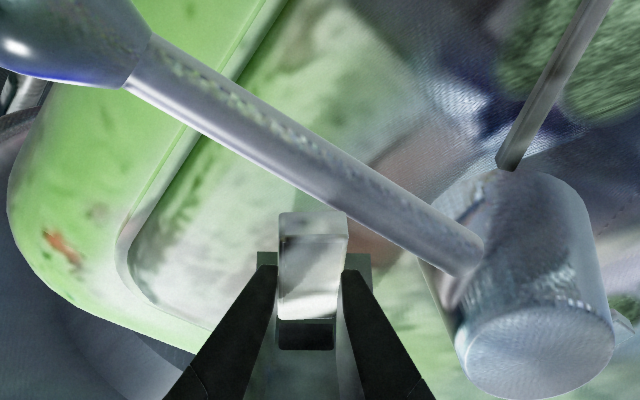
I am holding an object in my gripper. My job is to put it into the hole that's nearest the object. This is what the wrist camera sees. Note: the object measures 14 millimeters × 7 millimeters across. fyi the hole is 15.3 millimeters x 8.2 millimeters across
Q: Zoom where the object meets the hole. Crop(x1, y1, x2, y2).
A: crop(190, 120, 470, 400)
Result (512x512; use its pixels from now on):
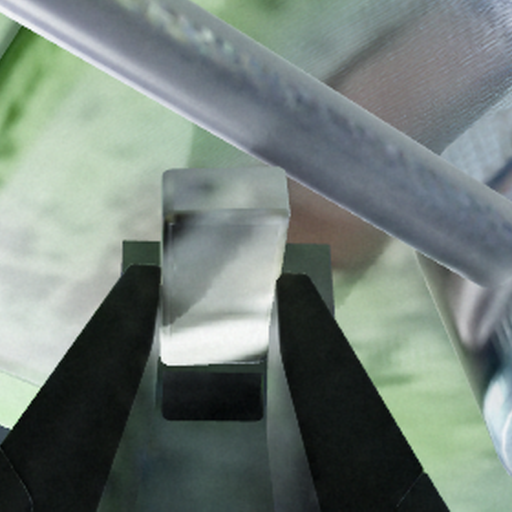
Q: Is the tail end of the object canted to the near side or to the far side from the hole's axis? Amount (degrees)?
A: 1° to the near side
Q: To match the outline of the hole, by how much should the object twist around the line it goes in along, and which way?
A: Clockwise, 3°.
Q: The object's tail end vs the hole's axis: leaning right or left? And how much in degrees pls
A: 0°
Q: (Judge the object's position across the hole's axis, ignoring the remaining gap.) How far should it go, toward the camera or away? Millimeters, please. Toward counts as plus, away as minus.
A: -6.1 mm
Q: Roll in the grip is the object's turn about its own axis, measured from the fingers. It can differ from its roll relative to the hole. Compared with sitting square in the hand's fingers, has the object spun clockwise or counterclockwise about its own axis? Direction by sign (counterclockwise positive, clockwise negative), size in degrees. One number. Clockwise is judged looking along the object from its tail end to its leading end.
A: 6
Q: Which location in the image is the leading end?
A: (213, 343)
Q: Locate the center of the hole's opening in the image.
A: (212, 396)
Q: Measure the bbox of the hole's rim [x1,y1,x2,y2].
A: [161, 371, 264, 422]
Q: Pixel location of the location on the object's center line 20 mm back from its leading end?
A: (220, 258)
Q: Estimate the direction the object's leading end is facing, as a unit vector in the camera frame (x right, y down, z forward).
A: [-0.06, 0.63, 0.77]
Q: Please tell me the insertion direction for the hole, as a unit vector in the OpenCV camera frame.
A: [-0.05, 0.64, 0.76]
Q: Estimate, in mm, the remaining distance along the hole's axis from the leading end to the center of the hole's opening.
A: 25.3 mm
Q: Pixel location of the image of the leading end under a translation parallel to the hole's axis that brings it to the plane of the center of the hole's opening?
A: (207, 433)
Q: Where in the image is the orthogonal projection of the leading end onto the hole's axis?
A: (219, 304)
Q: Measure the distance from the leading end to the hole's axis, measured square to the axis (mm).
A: 6.1
